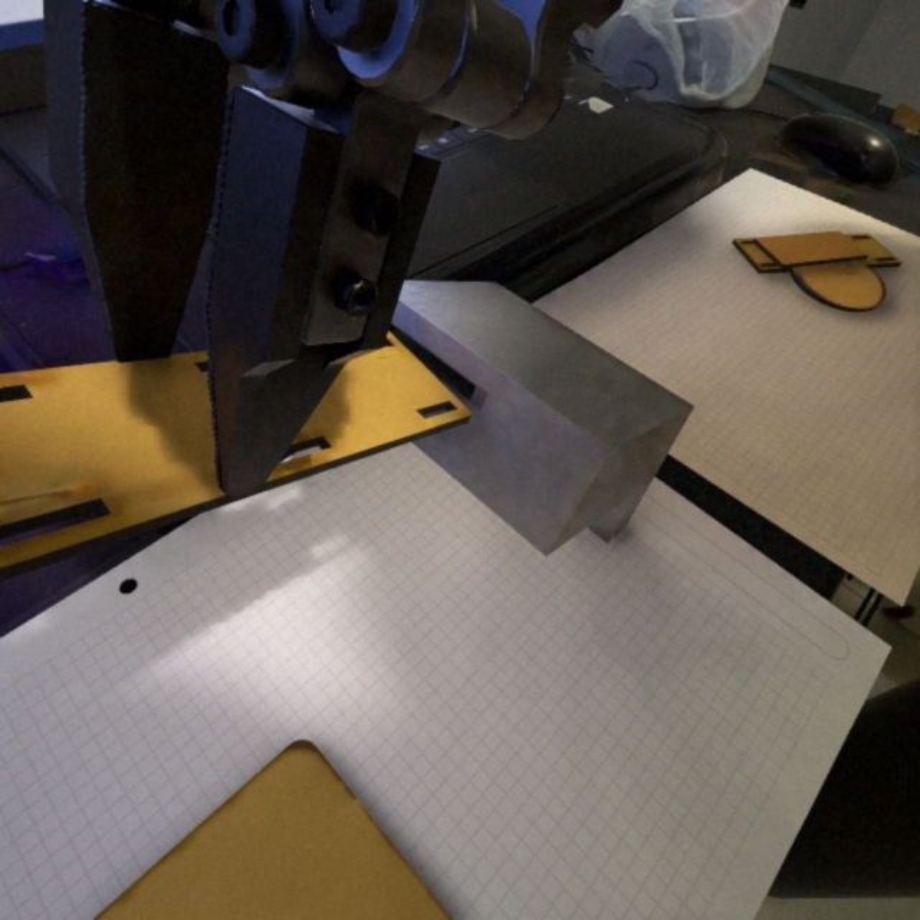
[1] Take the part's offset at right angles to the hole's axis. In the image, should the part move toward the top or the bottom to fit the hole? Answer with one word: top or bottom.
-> top
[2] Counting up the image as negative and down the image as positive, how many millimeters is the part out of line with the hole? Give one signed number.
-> +5 mm
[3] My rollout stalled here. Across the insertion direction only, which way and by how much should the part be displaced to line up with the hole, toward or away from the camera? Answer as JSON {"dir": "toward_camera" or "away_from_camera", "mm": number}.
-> {"dir": "away_from_camera", "mm": 3}
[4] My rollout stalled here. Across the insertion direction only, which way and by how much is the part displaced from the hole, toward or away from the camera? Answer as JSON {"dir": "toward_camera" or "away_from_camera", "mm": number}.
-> {"dir": "toward_camera", "mm": 3}
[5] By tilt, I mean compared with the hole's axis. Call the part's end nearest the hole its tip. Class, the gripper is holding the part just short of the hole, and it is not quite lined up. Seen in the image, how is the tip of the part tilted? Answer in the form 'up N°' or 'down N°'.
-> up 2°
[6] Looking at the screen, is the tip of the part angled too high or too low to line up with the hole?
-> Too high
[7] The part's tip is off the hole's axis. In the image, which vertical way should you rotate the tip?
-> Down
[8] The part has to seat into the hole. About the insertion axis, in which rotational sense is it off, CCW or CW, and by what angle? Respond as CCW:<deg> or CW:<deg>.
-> CW:9
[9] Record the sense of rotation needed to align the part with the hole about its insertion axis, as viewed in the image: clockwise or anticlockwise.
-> anticlockwise
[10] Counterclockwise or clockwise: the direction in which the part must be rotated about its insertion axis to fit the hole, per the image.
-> counterclockwise
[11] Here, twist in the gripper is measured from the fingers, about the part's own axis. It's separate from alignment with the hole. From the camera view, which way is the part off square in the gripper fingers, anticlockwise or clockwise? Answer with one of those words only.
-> clockwise
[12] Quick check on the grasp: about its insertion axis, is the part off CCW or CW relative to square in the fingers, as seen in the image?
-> CW
